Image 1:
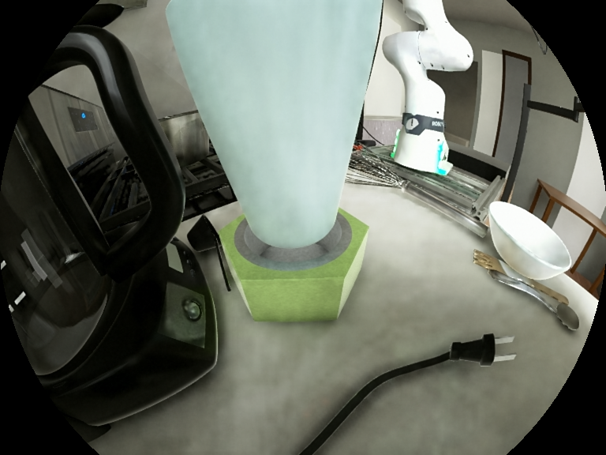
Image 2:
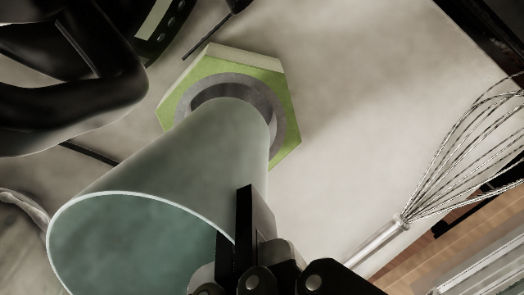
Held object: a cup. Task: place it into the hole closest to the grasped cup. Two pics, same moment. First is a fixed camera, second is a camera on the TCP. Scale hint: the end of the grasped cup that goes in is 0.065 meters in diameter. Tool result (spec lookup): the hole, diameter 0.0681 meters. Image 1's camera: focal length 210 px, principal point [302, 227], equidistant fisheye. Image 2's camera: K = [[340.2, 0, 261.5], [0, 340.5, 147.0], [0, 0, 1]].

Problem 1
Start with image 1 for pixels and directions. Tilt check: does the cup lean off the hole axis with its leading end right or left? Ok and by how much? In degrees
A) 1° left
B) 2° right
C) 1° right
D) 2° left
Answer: B

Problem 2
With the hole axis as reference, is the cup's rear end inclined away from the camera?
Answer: No

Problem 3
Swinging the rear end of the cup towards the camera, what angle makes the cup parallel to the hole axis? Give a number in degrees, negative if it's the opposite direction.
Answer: -12

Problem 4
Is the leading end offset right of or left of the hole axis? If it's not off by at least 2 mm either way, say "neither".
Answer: neither
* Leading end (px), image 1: [292, 216]
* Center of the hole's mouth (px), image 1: [292, 228]
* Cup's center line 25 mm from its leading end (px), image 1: [289, 186]
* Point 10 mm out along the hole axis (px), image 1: [291, 216]
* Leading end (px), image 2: [230, 133]
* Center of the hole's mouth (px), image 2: [230, 127]
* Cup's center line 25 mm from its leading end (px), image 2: [221, 150]
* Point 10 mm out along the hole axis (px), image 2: [230, 133]
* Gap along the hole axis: 9.2 mm
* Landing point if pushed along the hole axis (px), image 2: [231, 127]
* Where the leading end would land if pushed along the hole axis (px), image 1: [293, 228]
